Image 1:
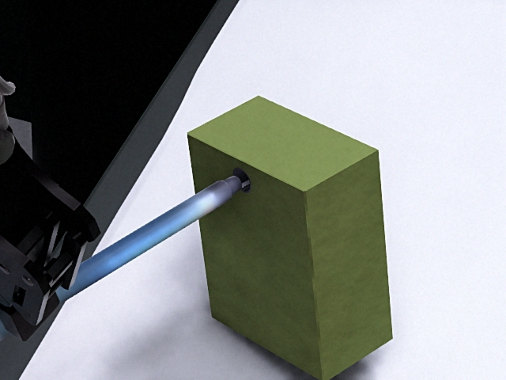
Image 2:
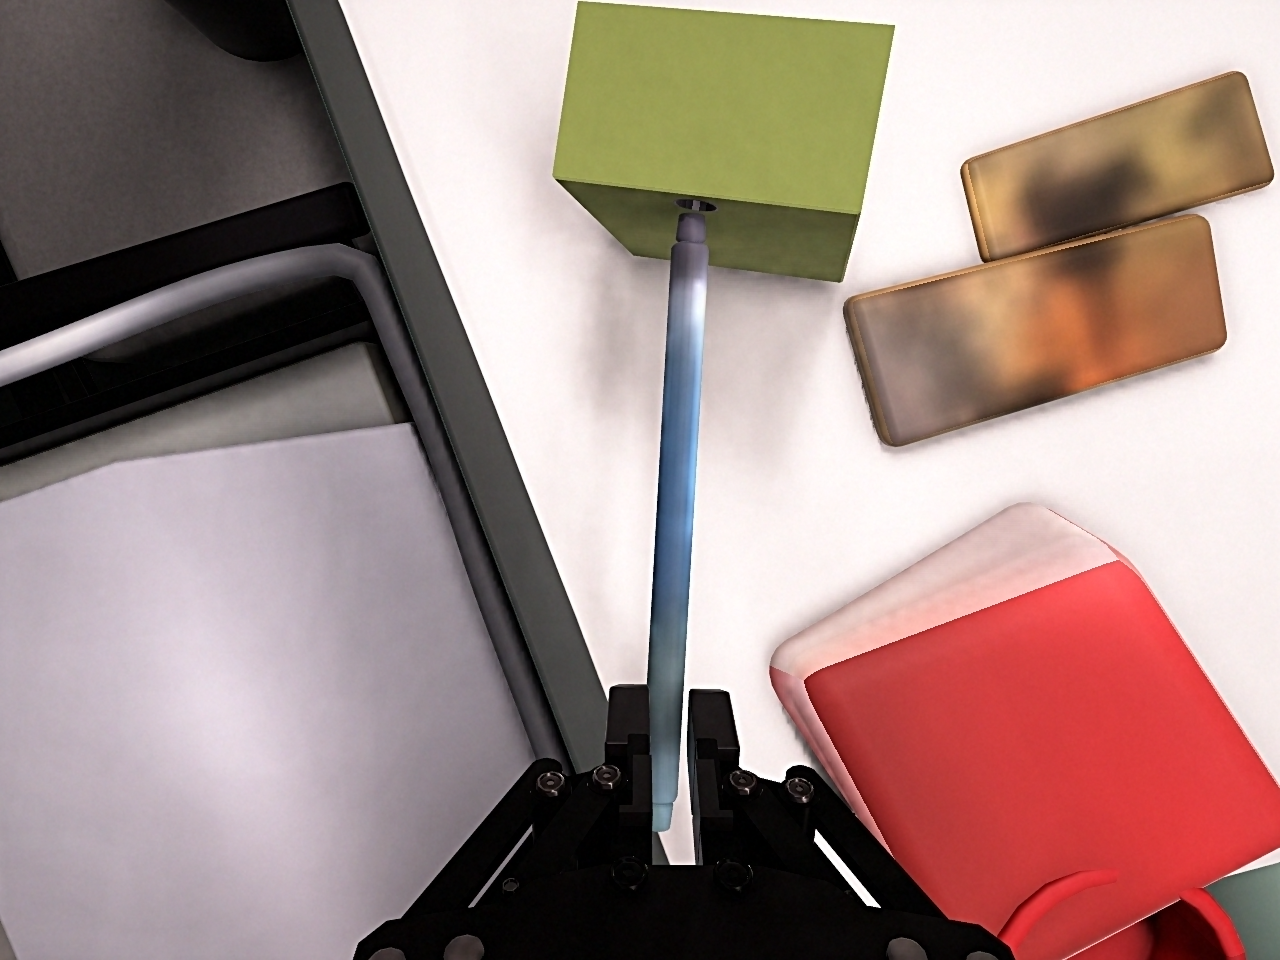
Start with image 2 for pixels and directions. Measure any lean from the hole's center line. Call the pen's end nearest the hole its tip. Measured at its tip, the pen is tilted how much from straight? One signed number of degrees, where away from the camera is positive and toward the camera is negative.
+4°
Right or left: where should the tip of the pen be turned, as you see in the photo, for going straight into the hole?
right
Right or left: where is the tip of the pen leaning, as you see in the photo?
left
